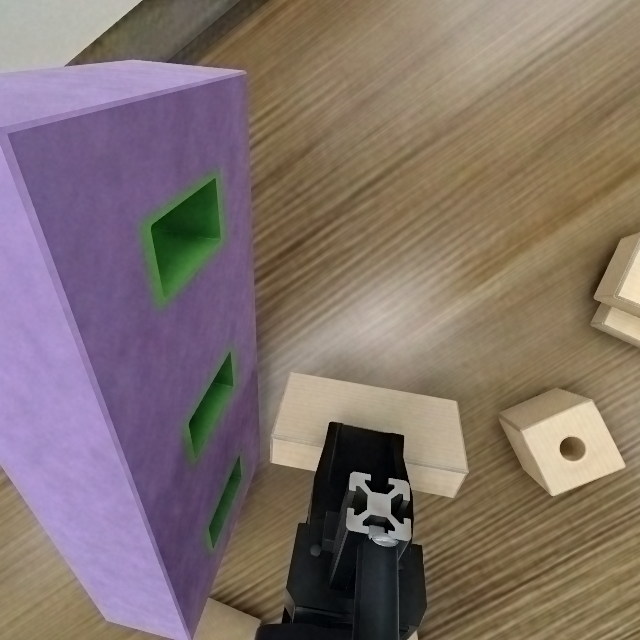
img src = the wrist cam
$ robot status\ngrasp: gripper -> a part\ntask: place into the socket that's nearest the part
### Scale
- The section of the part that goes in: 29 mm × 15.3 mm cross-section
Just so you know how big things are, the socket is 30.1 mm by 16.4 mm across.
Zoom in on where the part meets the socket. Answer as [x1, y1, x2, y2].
[90, 190, 480, 580]
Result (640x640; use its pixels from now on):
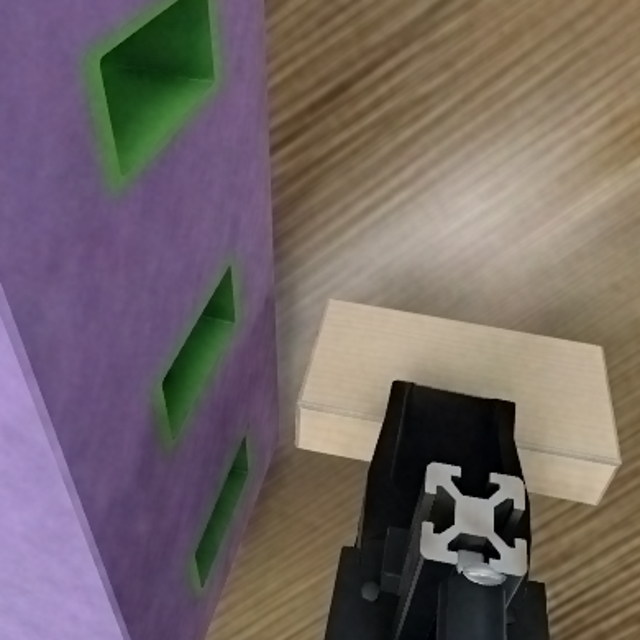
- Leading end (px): (311, 369)
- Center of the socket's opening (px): (203, 348)
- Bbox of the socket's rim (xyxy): [161, 263, 235, 443]
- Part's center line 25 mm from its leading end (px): (428, 391)
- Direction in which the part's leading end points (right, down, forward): [-0.98, -0.17, 0.05]

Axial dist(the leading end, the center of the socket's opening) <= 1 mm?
No
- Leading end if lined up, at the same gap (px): (293, 366)
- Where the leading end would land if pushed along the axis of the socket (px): (232, 353)

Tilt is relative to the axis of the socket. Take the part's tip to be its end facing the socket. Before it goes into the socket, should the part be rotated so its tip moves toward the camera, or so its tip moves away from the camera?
It should be rotated so its tip moves away from the camera.

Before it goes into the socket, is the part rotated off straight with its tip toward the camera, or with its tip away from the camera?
It's rotated with its tip toward the camera.

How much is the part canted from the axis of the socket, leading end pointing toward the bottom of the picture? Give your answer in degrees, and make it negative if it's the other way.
1

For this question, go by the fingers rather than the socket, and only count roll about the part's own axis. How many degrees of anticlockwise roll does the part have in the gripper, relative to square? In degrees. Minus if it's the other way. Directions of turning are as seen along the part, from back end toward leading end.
-2

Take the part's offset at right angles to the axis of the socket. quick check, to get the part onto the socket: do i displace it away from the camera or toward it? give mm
toward the camera, 19.1 mm

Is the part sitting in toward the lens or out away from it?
out
